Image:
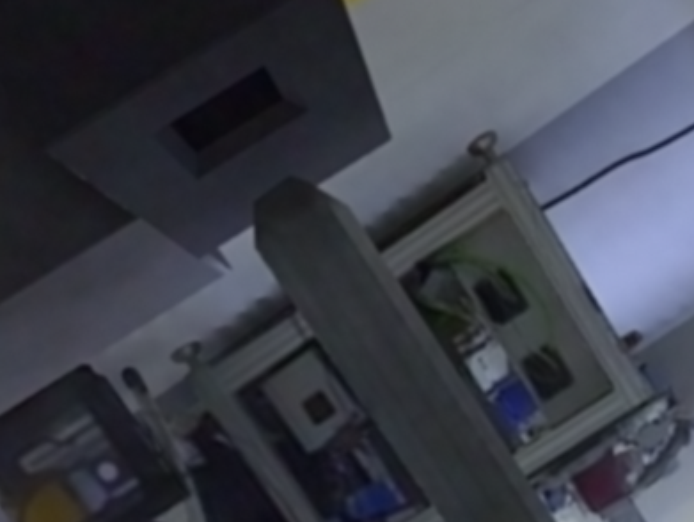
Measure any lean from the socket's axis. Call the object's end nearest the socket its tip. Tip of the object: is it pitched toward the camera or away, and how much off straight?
Toward, 4°

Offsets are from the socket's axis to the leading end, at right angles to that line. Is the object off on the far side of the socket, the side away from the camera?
Yes

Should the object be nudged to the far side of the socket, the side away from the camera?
No

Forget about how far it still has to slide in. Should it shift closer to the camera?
Yes
